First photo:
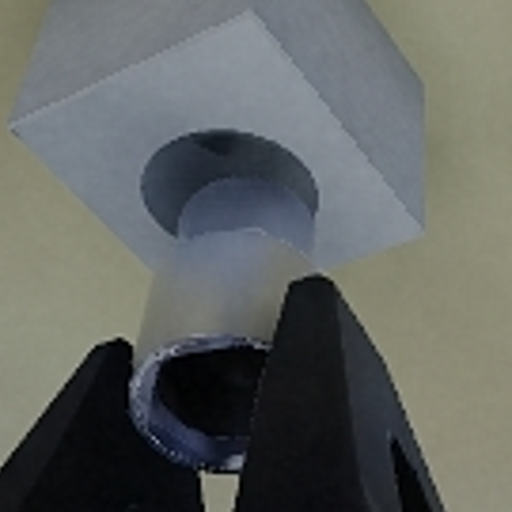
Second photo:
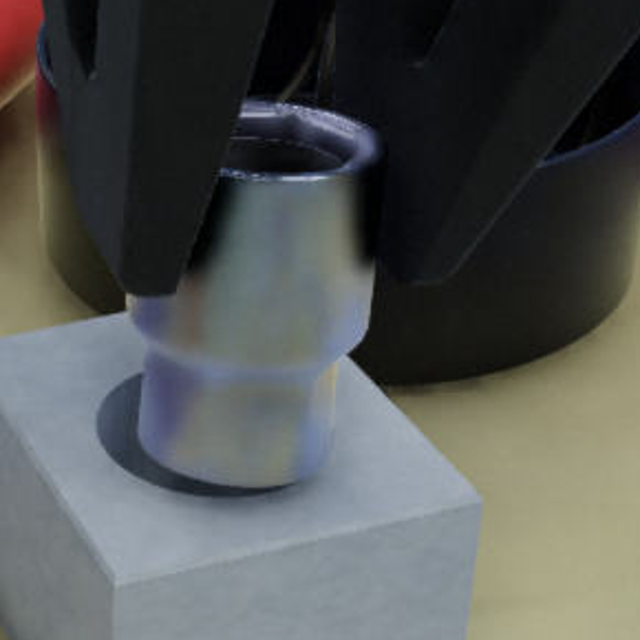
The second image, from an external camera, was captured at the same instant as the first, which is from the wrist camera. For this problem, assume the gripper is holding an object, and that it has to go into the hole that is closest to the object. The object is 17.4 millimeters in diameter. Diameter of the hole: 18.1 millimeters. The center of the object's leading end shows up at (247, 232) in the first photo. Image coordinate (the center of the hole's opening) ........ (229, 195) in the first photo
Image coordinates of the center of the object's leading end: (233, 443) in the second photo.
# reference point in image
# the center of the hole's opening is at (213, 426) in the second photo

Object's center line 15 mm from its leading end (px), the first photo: (235, 331)
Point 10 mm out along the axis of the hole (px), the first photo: (218, 270)
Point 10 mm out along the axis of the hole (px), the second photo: (218, 319)
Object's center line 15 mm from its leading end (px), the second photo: (250, 261)
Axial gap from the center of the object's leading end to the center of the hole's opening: 1 mm
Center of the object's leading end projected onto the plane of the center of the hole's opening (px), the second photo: (232, 457)
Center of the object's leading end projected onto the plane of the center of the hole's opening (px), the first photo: (248, 222)
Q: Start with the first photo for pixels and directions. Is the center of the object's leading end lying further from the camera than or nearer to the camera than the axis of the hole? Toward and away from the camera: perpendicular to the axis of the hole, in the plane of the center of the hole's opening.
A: Further
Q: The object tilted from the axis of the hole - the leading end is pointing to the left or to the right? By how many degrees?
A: 0 degrees
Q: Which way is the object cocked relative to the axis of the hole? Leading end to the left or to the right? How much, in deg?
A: 0 degrees
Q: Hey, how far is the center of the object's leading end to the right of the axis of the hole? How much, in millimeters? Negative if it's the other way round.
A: +2
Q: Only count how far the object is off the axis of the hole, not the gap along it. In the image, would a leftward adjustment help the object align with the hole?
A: Yes
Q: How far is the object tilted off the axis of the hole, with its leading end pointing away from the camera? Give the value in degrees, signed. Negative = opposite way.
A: +9
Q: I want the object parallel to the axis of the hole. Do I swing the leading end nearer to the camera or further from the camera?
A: Nearer
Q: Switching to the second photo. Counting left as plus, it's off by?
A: -2 mm
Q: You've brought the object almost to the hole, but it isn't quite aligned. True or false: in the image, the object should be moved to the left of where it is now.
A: True
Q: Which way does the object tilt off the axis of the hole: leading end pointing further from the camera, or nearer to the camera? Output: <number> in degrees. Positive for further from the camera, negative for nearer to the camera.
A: -9
